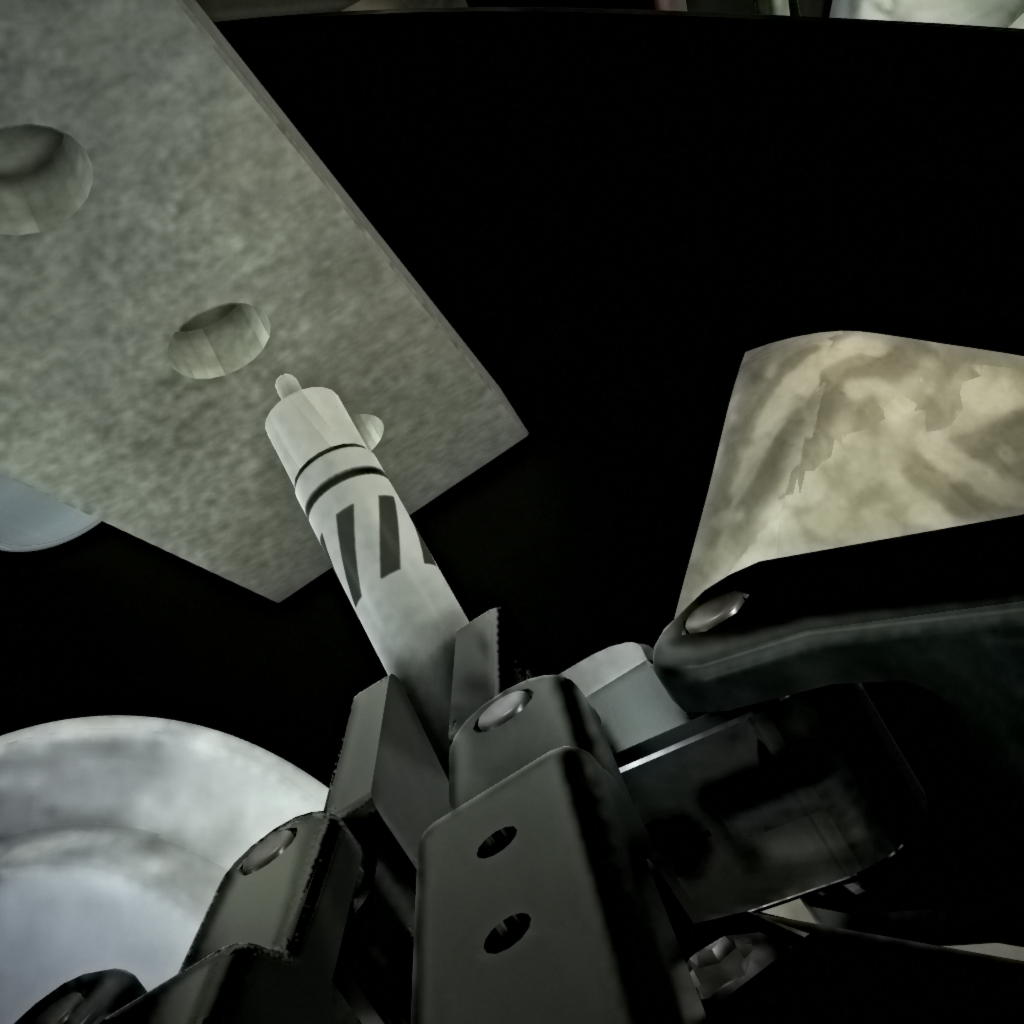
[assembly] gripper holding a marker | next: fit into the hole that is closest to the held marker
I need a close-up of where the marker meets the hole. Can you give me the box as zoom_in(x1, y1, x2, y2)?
zoom_in(0, 100, 540, 640)
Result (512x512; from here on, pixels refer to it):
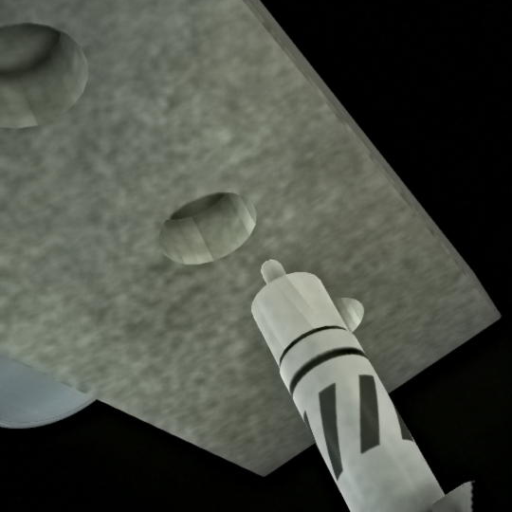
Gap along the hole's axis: 14 mm
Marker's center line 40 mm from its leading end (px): (384, 477)
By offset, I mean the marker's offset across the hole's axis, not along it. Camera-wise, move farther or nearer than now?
Farther
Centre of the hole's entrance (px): (208, 229)
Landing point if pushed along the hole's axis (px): (232, 195)
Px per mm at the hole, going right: 6.4
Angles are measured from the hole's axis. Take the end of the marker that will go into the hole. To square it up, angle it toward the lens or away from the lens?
Toward the lens
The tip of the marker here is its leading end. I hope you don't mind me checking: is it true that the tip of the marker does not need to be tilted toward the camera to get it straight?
No
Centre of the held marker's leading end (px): (268, 262)
